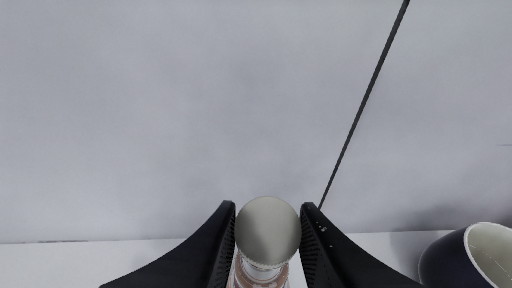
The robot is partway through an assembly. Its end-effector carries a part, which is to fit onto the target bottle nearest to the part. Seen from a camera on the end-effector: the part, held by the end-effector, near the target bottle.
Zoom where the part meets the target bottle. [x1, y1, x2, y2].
[200, 148, 340, 288]
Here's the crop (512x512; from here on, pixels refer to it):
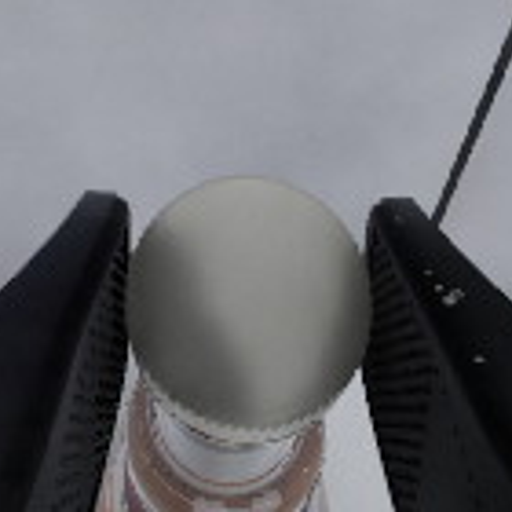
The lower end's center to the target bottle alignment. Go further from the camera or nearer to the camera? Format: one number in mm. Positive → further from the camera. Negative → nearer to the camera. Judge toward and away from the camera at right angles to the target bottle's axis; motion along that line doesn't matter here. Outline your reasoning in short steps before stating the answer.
Lower end at (243, 319), target bottle at (232, 370)
Gap along the axis ≈ 27.6 mm
Pushed straight on, it lands at (232, 394)
Its miss has a component of 23.8 px nearer to the camera
Scale that way ≈ 6.27 px/mm
Offset = 23.8 / 6.27 = 3.8 mm
Answer: 3.8
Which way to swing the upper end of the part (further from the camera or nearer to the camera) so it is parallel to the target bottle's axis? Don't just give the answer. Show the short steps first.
Lower end at (243, 319)
10 mm back along its center line: (246, 301)
If it were straight, that would be at (249, 285)
The difference has a component of 15.3 px nearer to the camera
At about 7.27 px/mm, that's 15.3 / 7.27 = 2.1 mm
Its upper end leans asin(2.1 / 10) = 12° that way, so its lower end points further from the camera
Answer: further
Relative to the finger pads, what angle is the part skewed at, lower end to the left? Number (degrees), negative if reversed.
0
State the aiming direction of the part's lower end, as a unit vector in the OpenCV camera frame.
[0.00, 0.55, 0.84]
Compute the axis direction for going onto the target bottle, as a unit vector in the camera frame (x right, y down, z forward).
[-0.04, 0.71, 0.70]
